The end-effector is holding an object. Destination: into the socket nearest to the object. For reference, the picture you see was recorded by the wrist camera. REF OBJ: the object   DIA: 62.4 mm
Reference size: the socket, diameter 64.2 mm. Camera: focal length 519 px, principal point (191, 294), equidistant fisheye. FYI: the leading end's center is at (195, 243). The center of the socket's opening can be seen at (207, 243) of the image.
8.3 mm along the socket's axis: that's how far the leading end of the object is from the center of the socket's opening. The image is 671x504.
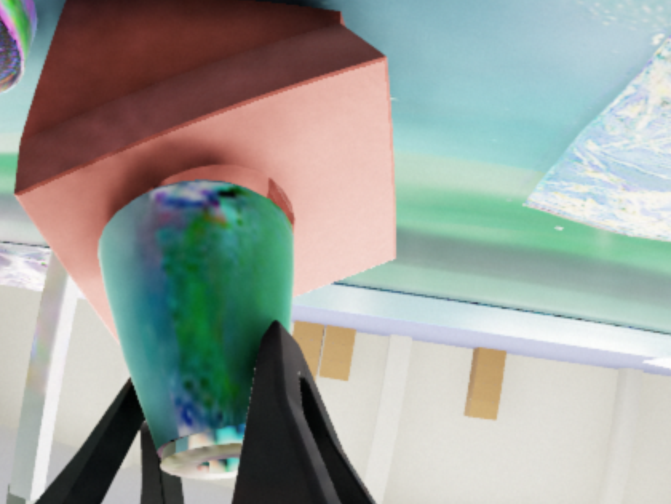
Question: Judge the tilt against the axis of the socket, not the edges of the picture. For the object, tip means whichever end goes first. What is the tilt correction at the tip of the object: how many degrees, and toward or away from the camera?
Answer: 7° away from the camera
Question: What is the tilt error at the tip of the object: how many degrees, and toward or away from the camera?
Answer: 7° toward the camera
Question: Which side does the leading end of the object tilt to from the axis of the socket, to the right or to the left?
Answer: Right
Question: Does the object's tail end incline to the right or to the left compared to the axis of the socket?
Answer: Left
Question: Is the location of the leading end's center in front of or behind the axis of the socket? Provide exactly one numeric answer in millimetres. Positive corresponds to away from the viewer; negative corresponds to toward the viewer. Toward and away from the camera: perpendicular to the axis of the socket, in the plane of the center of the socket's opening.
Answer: -9.4
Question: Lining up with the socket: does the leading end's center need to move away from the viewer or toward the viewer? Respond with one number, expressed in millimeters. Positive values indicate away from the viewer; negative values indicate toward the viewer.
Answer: 9.4
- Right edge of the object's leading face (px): (285, 226)
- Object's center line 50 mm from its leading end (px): (208, 386)
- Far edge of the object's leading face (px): (215, 293)
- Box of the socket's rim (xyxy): [114, 165, 294, 306]
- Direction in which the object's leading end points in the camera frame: [-0.07, -0.82, 0.57]
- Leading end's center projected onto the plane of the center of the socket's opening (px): (190, 227)
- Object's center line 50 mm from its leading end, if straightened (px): (237, 368)
